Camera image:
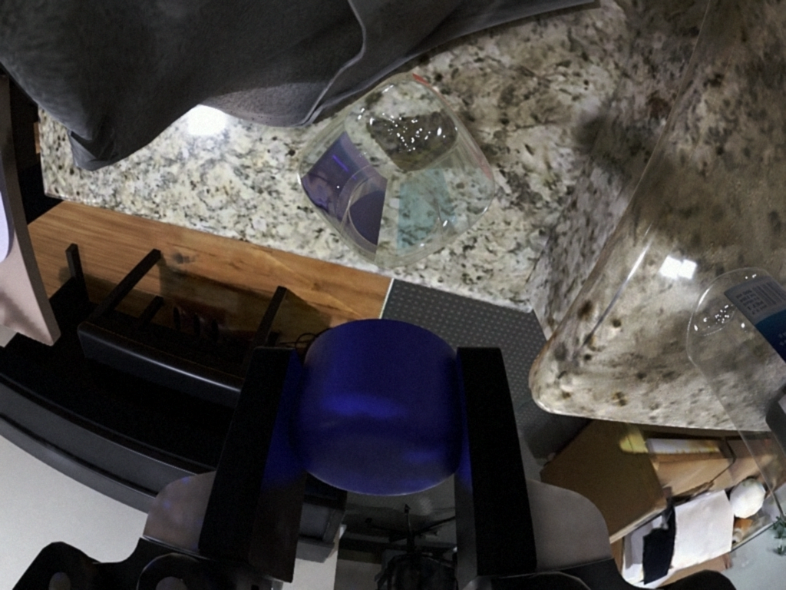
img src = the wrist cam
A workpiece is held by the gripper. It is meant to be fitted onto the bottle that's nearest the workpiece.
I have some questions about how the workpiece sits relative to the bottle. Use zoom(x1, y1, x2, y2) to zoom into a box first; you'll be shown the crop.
zoom(170, 100, 590, 520)
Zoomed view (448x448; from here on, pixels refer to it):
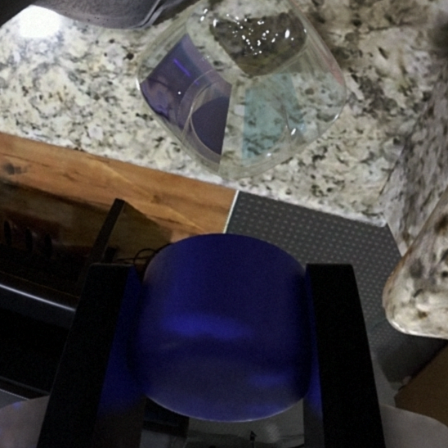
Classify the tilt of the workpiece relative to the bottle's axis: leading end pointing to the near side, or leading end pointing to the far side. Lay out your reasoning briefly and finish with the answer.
Leading end at (227,295)
20 mm back along its center line: (217,392)
If it were straight, that would be at (221,390)
The difference has a component of 2.3 px to the far side
At about 3.06 px/mm, that's 2.3 / 3.06 = 0.8 mm
Its tail end leans asin(0.8 / 20) = 2° that way, so its leading end points to the near side
Final answer: Near side
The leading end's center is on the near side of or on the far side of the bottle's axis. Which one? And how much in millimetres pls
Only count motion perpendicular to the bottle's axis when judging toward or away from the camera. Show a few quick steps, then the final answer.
Leading end at (227,295), bottle at (236,148)
Gap along the axis ≈ 31.7 mm
Pushed straight on, it lands at (233,200)
Its miss has a component of 52.3 px to the far side
Scale that way ≈ 3.65 px/mm
Offset = 52.3 / 3.65 = 14.3 mm
Final answer: 14.3 mm to the far side
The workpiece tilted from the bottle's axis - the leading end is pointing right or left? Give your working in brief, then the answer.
Leading end at (227,295)
20 mm back along its center line: (217,392)
If it were straight, that would be at (221,390)
The difference has a component of 3.6 px left
At about 6.56 px/mm, that's 3.6 / 6.56 = 0.5 mm
Its tail end leans asin(0.5 / 20) = 1° that way, so its leading end points right
Final answer: Right
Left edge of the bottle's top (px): (180,144)
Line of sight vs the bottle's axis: 26 deg
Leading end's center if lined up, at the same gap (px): (229,235)
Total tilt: 3 deg
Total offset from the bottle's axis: 14.3 mm
